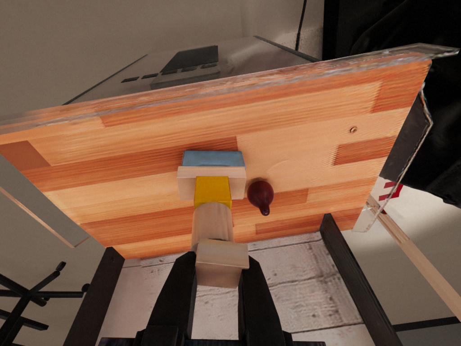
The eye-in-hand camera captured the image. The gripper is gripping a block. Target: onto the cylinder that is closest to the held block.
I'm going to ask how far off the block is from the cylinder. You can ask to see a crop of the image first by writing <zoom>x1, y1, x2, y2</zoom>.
<zoom>180, 200, 280, 300</zoom>
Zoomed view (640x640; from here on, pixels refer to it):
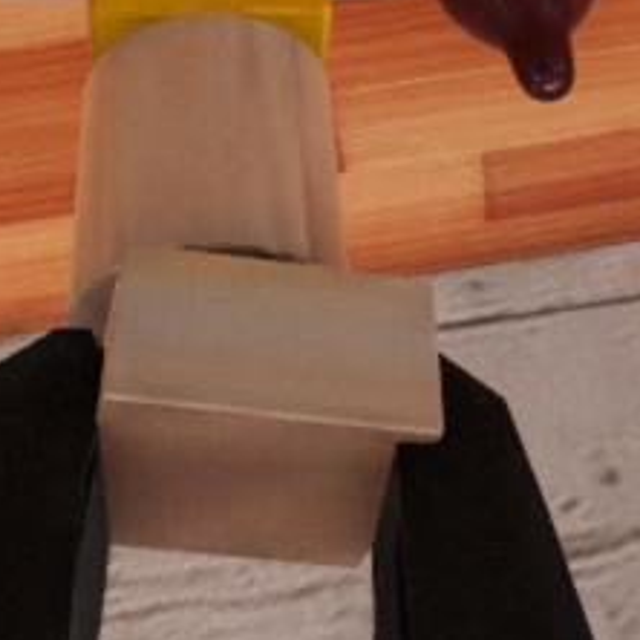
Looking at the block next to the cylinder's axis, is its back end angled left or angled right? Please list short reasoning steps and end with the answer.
Leading end at (253, 339)
10 mm back along its center line: (248, 440)
If it were straight, that would be at (257, 440)
The difference has a component of 9.2 px left
At about 10.67 px/mm, that's 9.2 / 10.67 = 0.9 mm
Its back end leans asin(0.9 / 10) = 5° that way, so its leading end points right
Final answer: Left
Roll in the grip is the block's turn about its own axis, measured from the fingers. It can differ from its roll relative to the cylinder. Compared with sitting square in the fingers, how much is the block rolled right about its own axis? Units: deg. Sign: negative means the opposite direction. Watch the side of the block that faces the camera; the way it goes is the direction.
9
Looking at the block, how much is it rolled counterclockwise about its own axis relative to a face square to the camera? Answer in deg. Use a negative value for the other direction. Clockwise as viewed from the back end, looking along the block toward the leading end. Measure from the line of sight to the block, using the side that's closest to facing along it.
-9
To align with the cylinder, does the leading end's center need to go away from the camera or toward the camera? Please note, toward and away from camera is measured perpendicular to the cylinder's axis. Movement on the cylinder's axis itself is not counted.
Away
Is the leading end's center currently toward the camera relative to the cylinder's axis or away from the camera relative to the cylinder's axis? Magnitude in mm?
Toward, 1.6 mm
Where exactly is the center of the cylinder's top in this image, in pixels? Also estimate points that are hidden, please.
(211, 327)
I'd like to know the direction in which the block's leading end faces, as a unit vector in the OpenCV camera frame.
[0.00, -0.63, 0.78]
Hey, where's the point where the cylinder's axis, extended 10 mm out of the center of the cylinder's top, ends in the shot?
(212, 425)
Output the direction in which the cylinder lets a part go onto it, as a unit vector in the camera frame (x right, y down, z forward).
[-0.08, -0.63, 0.77]
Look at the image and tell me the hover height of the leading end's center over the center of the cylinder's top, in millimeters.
2.4 mm
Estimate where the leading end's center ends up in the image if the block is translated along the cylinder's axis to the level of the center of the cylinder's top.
(252, 316)
